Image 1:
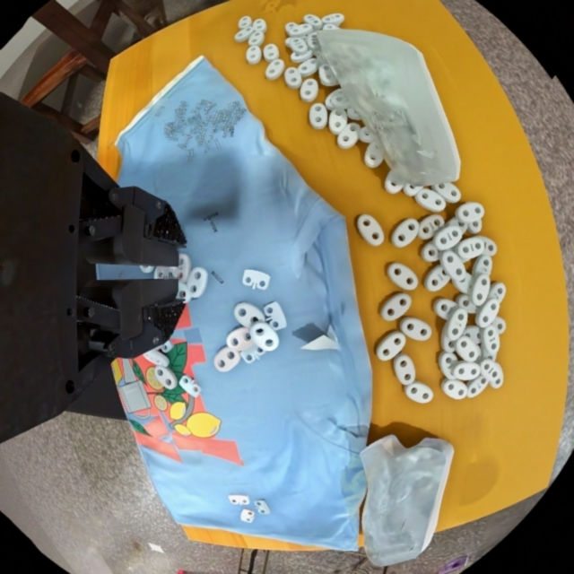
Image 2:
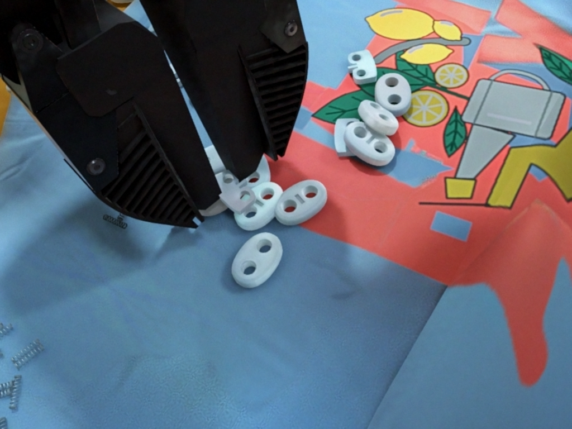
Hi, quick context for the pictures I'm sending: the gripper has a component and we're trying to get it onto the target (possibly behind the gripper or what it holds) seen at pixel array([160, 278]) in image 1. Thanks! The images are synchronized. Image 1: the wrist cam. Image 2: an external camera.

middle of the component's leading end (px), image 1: (168, 273)
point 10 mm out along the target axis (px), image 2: (253, 188)
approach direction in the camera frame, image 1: [0.18, -0.01, 0.98]
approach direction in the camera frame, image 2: [0.13, 0.50, 0.85]
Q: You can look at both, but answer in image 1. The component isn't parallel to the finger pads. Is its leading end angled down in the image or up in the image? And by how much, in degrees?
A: Unclear from this view: somewhere between 45.0 deg up and 9.0 deg down. A closer look or another angle would help.
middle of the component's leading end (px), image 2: (235, 192)
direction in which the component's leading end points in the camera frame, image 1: [0.31, -0.03, 0.95]
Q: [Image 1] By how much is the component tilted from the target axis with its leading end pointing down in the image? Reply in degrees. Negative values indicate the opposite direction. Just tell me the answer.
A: -1.1
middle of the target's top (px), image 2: (258, 202)
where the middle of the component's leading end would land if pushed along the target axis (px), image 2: (236, 196)
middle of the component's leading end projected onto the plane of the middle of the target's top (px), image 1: (170, 273)
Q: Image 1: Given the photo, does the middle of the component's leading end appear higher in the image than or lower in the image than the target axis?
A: higher
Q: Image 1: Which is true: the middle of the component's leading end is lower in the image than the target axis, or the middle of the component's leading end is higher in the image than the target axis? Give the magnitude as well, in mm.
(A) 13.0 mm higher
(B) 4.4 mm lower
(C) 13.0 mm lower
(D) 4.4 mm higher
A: D
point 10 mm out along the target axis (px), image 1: (153, 278)
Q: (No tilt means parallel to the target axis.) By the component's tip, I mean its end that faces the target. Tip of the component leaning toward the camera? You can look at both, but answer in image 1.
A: Yes
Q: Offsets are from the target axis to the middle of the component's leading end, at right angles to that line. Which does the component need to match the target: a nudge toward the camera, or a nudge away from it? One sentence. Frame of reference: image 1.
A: It needs a nudge away from the camera.
